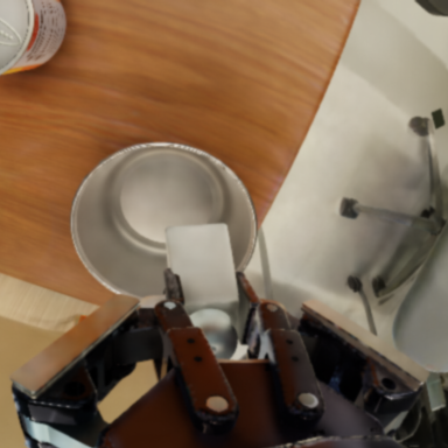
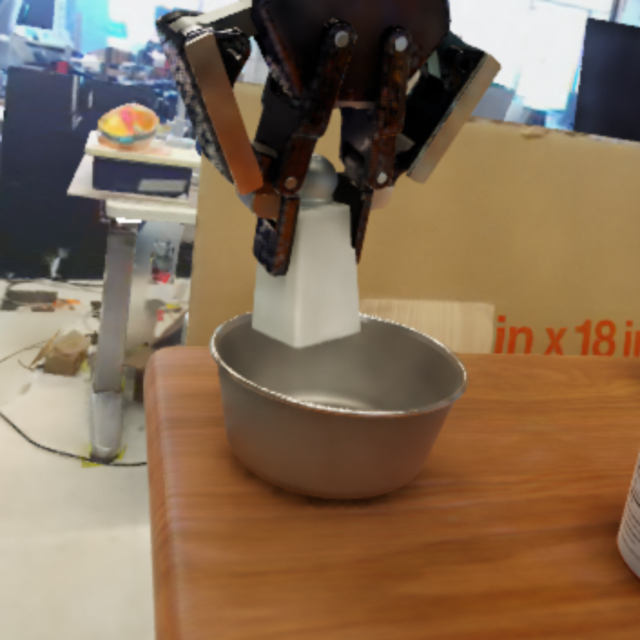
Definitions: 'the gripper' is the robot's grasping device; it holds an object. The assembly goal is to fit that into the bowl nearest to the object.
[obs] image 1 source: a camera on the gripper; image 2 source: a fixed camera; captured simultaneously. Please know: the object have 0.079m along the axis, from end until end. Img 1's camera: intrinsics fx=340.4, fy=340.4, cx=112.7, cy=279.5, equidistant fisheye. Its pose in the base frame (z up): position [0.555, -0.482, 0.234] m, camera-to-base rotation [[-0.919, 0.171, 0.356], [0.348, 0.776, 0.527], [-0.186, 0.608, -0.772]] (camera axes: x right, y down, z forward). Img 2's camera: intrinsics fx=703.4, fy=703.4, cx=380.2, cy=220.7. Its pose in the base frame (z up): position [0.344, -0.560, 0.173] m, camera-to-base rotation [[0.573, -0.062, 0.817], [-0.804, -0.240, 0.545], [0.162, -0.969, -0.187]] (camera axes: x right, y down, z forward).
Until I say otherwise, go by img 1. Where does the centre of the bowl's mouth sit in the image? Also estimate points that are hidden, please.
(162, 236)

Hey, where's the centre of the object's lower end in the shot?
(196, 248)

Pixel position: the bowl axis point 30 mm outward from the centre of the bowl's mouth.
(158, 263)

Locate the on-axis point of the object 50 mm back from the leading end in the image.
(205, 312)

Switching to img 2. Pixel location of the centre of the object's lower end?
(306, 330)

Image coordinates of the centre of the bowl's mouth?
(341, 350)

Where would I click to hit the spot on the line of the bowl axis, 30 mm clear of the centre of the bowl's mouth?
(351, 289)

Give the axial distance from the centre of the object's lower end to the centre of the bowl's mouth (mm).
12 mm

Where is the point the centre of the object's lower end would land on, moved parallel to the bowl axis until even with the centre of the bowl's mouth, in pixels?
(302, 355)

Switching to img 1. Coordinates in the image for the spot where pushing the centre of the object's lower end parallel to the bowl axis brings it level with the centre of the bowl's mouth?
(195, 238)

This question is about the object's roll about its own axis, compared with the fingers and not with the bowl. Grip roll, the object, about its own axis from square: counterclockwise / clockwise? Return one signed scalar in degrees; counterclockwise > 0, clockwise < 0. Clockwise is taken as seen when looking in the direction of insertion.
8

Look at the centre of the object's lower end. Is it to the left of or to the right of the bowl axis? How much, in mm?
Right, 21 mm

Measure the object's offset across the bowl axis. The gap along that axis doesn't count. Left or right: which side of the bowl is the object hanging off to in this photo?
right

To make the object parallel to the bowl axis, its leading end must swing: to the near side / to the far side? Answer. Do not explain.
Far side

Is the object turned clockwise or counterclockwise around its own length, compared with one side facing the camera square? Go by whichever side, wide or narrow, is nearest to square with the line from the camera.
Clockwise

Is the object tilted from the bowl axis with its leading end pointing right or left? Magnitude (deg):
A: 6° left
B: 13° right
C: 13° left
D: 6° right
A

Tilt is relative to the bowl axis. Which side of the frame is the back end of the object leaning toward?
Right

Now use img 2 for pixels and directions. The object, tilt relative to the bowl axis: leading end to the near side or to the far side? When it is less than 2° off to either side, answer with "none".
none
